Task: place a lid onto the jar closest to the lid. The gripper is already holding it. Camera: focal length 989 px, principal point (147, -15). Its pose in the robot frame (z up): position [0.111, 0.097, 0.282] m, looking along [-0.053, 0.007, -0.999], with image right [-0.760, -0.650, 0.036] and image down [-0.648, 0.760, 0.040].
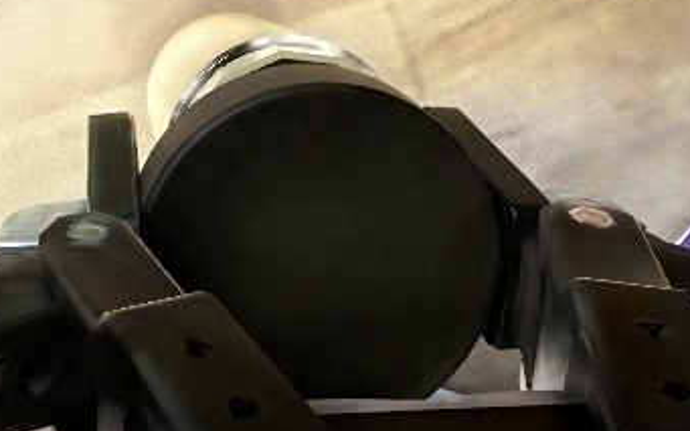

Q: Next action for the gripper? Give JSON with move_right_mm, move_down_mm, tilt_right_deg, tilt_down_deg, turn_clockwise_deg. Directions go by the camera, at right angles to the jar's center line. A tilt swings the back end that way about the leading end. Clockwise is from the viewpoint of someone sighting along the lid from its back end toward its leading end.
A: {"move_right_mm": 6.7, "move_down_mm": -0.5, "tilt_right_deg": -1, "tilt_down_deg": -5, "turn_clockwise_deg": 0}
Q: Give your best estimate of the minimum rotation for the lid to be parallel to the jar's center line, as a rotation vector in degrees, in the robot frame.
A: [3, 4, 0]
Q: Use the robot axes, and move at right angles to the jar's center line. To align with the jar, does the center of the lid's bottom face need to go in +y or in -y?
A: -y
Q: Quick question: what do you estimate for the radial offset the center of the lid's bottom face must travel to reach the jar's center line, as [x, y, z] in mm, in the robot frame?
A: [-4.8, -4.8, 0.0]
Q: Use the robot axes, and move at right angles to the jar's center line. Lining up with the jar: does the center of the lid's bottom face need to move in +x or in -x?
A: -x
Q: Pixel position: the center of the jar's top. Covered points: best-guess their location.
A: (297, 169)
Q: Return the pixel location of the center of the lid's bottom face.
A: (299, 231)
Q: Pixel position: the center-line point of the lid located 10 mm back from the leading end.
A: (315, 259)
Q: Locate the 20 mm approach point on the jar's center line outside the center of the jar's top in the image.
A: (320, 197)
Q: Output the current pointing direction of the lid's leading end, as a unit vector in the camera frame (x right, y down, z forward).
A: [-0.05, -0.13, 0.99]
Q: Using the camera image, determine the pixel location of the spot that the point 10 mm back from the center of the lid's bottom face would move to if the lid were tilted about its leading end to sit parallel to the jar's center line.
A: (313, 253)
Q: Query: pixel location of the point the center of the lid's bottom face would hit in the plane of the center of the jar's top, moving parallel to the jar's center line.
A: (261, 172)
